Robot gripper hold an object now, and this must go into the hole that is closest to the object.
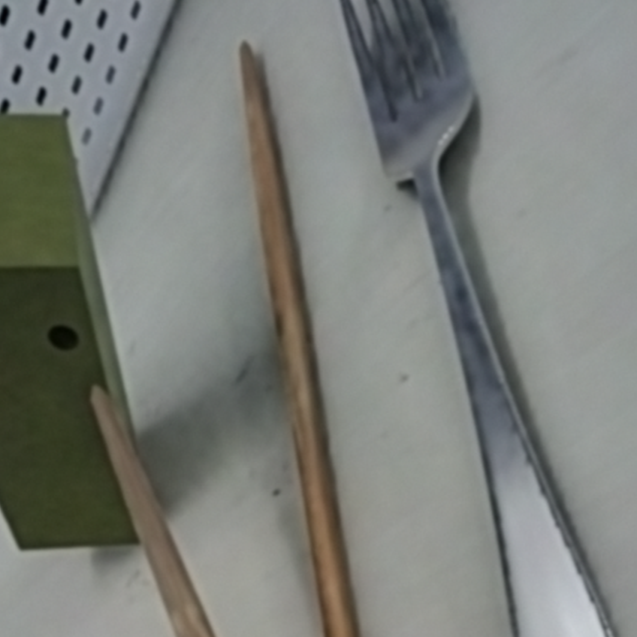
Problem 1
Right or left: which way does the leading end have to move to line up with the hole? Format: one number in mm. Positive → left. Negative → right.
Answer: 5.6

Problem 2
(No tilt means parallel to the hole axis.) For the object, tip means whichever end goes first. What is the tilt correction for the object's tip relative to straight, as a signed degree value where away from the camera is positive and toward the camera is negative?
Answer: -9°

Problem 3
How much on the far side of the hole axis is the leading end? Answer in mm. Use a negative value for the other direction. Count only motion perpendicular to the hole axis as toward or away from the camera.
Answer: 3.2

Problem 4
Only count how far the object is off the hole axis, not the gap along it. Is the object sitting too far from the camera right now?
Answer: Yes

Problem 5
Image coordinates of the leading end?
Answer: (95, 387)

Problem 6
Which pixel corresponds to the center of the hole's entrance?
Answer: (63, 338)

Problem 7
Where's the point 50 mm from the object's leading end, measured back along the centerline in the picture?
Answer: (167, 567)

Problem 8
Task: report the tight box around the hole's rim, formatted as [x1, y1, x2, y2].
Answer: [48, 325, 78, 350]

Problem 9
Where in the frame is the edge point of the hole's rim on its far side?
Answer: (64, 350)

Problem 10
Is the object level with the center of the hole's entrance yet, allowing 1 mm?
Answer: No

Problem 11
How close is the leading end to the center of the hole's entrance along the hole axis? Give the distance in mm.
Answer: 8.8 mm

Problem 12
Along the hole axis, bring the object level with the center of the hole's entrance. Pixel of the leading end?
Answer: (92, 353)

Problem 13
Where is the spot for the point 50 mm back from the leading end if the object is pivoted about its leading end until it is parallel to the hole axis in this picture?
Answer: (114, 596)
